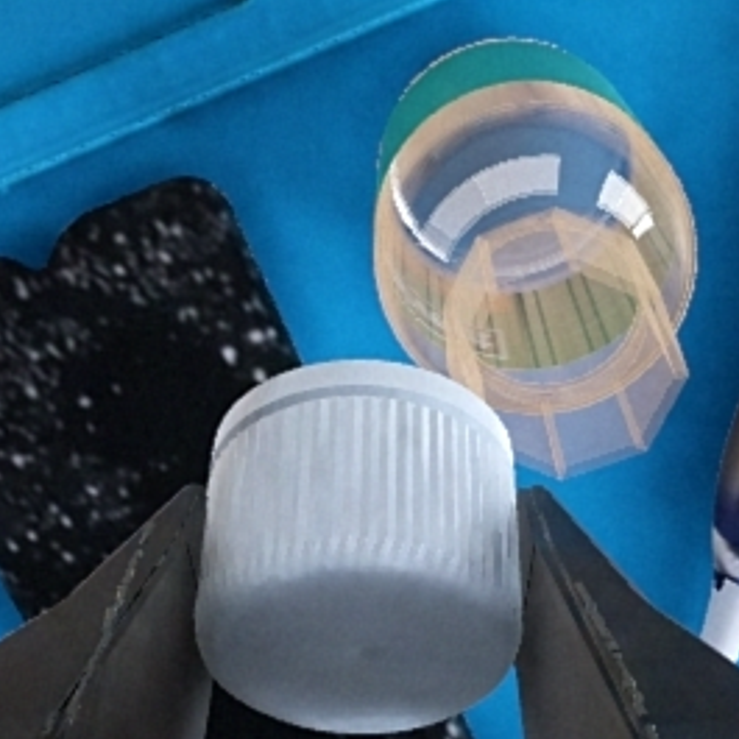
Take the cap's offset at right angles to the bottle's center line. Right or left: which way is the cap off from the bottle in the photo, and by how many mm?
Left, 23.3 mm
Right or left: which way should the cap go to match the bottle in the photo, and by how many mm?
Right, 23.3 mm
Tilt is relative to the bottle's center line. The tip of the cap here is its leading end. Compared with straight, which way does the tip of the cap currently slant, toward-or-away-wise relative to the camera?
Toward the camera
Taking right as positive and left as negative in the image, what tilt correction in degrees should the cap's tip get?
-3°
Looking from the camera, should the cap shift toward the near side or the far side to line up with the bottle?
Near side
